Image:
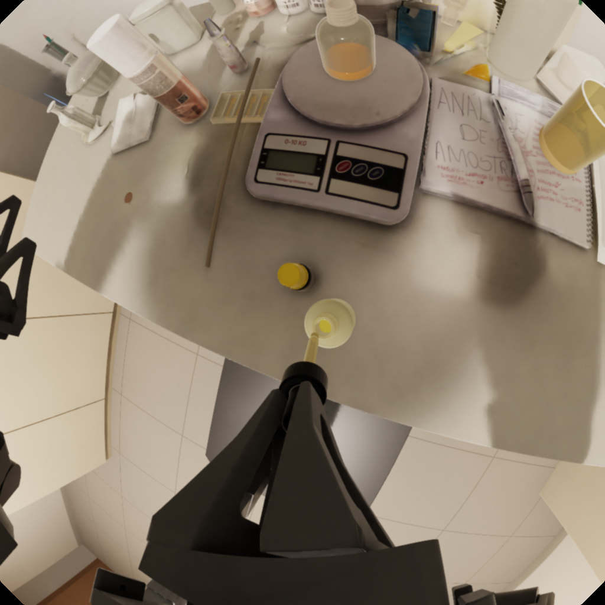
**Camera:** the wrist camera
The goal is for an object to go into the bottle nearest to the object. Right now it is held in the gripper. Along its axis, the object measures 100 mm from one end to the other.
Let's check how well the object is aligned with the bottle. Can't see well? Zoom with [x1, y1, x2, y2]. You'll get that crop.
[270, 300, 370, 400]
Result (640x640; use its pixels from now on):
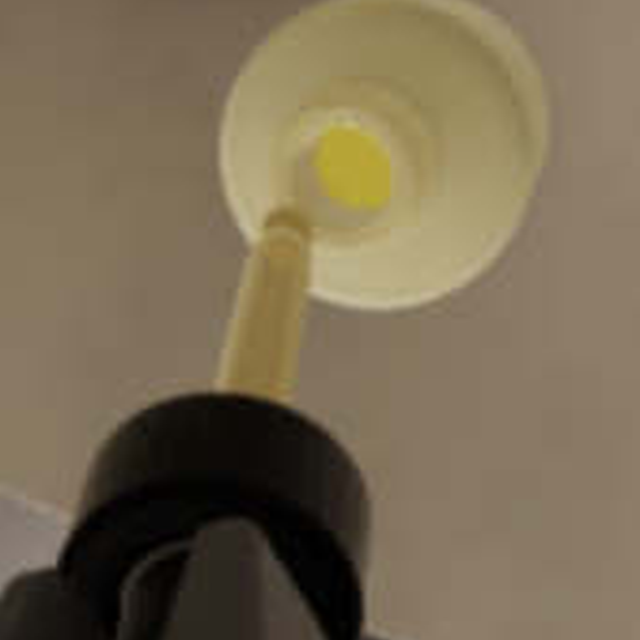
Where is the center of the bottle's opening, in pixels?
[341, 177]
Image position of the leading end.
[288, 222]
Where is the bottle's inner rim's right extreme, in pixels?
[391, 178]
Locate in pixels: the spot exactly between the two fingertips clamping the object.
[167, 600]
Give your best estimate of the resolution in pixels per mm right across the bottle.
8.9
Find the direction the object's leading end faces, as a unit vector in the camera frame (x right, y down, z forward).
[0.12, -0.28, 0.95]
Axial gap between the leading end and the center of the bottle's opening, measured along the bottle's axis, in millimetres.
Unclear from nearly end-on: about 0 to 11 mm. A side view would help.
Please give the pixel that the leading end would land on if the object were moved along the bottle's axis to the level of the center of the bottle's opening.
[293, 218]
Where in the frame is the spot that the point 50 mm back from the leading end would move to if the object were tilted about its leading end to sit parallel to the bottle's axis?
[175, 303]
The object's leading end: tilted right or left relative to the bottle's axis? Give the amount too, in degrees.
left, 6°
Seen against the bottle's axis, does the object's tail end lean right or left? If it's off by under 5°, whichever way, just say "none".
right
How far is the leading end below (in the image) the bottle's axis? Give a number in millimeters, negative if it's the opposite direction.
4.8
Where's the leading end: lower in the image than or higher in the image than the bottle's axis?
lower
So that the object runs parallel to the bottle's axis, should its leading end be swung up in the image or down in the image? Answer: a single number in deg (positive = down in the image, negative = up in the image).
15
